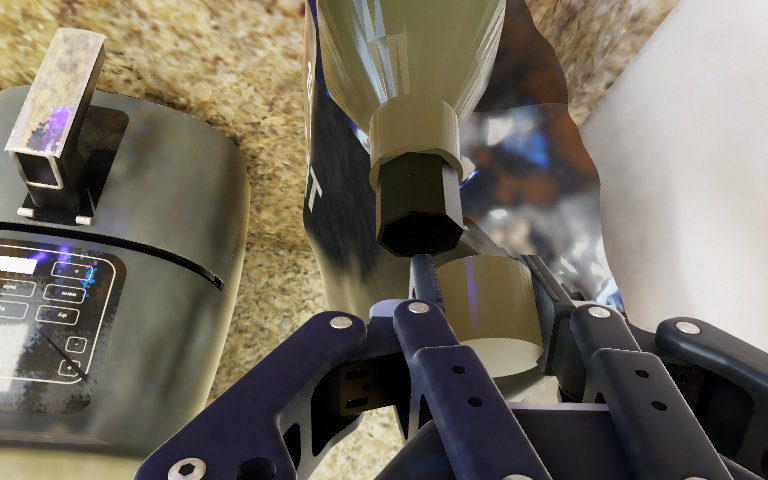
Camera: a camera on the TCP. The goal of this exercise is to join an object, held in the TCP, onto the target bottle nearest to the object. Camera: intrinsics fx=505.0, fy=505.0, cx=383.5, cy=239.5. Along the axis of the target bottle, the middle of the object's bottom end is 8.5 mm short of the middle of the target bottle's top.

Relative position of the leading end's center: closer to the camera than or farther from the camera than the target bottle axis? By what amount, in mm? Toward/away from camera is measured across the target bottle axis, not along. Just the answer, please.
farther, 15 mm

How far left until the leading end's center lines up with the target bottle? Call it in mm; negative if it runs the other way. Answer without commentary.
17

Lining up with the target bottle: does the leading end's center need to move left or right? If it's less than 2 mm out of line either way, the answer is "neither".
left
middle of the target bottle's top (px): (419, 236)
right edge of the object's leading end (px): (530, 277)
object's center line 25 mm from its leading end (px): (486, 358)
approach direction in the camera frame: [-0.01, -0.84, 0.54]
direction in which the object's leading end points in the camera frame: [0.01, -0.83, 0.55]
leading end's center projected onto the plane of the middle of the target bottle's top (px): (475, 257)
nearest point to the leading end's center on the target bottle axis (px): (420, 260)
